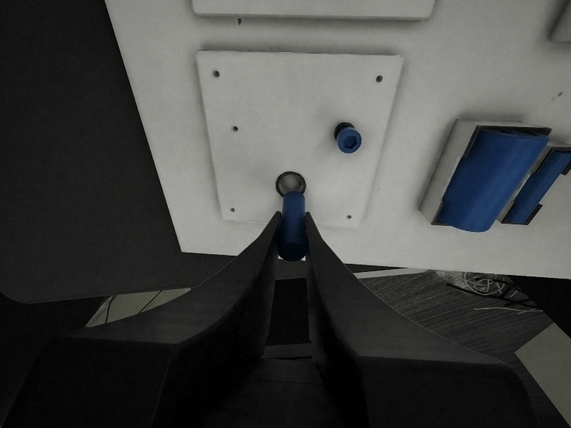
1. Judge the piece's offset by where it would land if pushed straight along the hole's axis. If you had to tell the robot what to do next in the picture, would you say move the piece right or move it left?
I'd say move it left.

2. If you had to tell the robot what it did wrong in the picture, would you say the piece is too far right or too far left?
I'd say it's too far right.

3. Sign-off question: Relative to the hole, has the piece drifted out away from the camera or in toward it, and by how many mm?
Out away from the camera, 8.9 mm

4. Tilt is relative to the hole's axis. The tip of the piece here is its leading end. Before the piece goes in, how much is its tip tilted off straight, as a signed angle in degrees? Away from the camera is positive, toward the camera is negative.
-6°

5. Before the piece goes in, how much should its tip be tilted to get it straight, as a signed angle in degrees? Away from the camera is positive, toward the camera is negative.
+6°
